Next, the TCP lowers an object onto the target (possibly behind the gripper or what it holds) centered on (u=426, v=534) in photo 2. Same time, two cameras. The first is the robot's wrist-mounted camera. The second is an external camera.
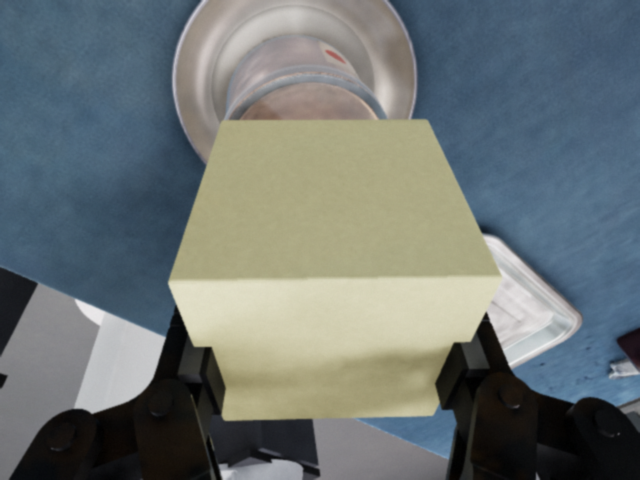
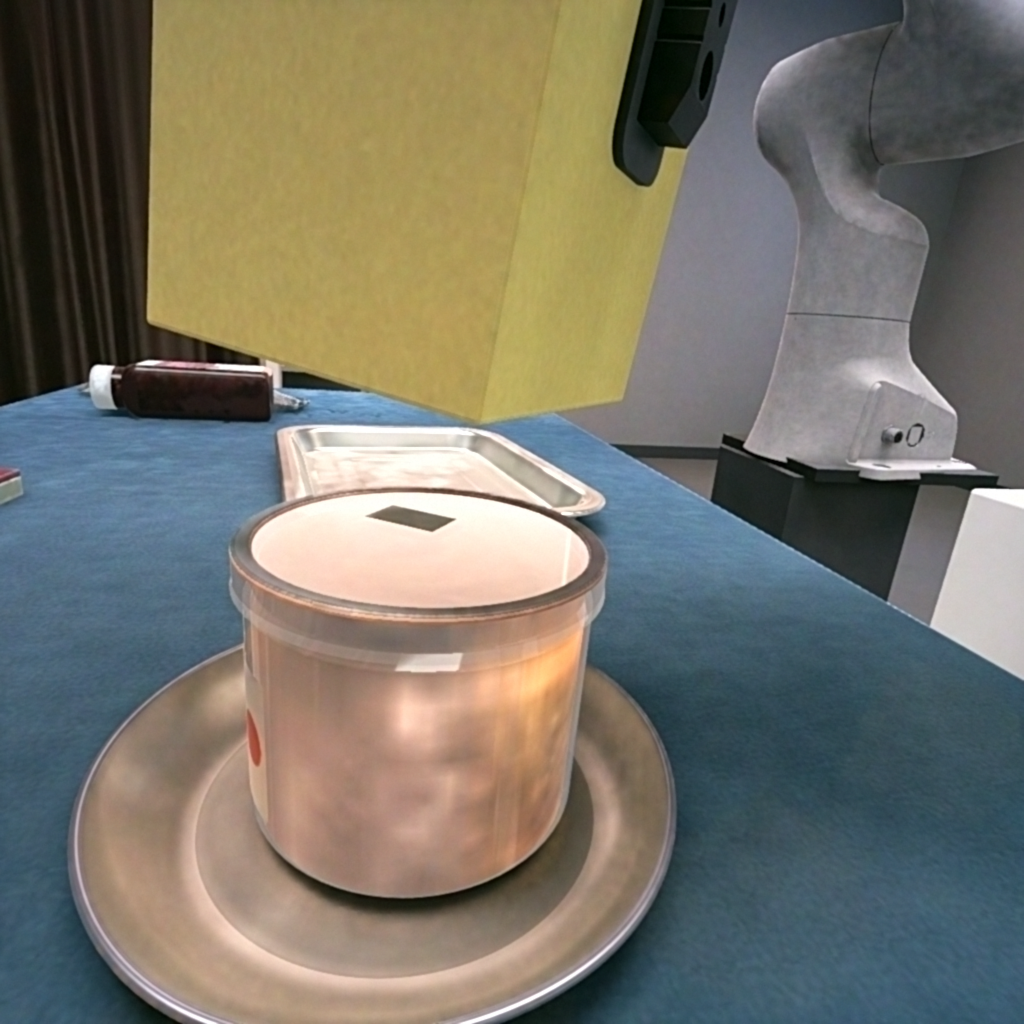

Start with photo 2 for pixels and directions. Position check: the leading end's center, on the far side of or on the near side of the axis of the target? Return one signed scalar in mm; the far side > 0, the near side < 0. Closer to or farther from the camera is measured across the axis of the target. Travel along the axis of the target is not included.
-3
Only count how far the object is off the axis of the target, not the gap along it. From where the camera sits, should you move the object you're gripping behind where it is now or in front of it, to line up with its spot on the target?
Behind
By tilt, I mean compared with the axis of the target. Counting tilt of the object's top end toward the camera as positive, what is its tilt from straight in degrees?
2°
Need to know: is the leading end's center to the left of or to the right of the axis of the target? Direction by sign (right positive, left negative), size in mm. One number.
-4
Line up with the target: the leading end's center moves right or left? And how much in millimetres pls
4 mm right
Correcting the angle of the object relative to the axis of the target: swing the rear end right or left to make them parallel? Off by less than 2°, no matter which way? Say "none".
left
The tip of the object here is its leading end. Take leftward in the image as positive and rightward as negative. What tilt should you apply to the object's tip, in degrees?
-7°
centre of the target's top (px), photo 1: (308, 162)
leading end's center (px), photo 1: (323, 201)
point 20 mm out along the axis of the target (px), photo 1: (314, 186)
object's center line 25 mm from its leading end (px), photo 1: (326, 246)
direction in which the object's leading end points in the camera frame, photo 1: [-0.03, -0.69, 0.72]
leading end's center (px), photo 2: (417, 368)
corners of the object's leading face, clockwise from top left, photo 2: (144, 323), (386, 338), (622, 402), (478, 427)
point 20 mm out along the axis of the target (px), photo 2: (430, 448)
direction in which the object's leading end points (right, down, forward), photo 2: [-0.20, 0.93, 0.32]
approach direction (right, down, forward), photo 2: [-0.08, 0.95, 0.30]
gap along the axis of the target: 37 mm
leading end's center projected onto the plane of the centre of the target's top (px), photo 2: (410, 538)
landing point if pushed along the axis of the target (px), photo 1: (311, 154)
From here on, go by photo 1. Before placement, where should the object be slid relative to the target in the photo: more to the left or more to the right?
It should be slid more to the left.
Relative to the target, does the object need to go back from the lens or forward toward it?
Back from the lens, 4 mm.
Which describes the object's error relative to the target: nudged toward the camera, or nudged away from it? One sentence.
It's nudged toward the camera.
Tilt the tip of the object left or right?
Left
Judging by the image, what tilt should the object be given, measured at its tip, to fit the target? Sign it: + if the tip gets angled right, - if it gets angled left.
-7°
